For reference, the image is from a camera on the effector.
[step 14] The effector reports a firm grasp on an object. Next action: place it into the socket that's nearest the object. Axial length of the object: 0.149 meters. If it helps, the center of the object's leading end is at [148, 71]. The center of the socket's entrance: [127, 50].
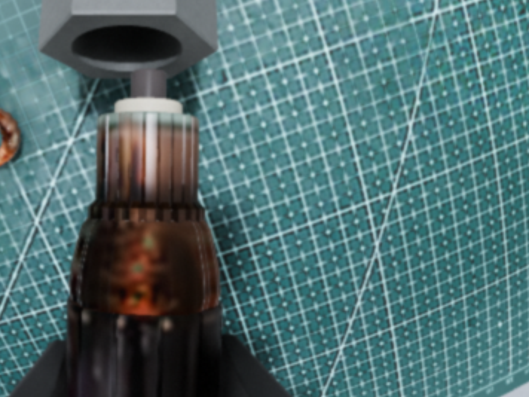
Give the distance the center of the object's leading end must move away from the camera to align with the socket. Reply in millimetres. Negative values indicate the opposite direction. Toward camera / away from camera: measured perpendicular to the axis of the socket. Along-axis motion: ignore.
-4.3

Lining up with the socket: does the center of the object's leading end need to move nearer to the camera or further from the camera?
Nearer

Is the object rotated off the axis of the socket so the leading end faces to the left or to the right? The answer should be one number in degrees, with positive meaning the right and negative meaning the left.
0

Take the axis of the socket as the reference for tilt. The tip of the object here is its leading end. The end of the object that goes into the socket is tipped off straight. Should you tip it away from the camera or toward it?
away

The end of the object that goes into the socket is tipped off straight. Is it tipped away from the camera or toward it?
toward
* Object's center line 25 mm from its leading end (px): [147, 203]
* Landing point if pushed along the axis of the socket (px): [148, 59]
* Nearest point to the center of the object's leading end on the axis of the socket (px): [127, 62]
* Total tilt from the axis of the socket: 9 degrees
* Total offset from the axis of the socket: 5.9 mm
